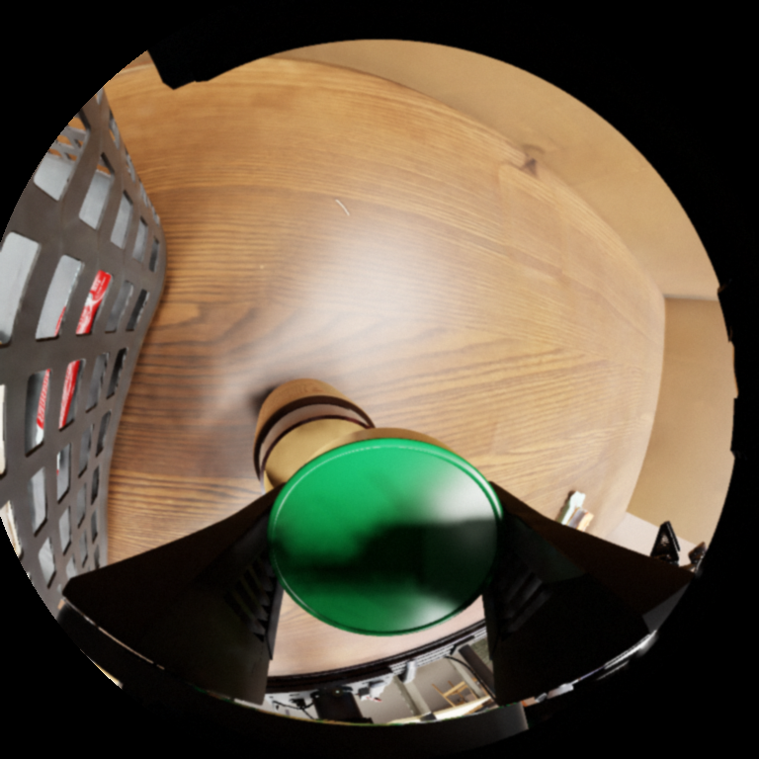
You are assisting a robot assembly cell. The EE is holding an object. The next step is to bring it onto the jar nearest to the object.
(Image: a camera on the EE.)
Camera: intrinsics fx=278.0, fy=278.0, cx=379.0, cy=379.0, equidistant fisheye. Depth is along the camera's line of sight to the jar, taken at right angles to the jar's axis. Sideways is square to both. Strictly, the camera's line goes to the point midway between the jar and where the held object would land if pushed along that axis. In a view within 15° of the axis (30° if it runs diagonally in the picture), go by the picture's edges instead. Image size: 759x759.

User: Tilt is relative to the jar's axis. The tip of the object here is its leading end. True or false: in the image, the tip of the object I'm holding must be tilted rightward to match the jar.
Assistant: False
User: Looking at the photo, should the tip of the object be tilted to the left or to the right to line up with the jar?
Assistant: To the left.
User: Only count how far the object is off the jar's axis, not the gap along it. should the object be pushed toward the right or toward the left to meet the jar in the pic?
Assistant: toward the left
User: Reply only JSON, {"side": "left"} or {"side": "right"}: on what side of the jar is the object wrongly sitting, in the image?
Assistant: {"side": "right"}
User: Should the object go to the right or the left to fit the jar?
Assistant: It should go to the left.
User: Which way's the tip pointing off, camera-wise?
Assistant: Away from the camera.
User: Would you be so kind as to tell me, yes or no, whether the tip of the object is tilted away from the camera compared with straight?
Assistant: Yes
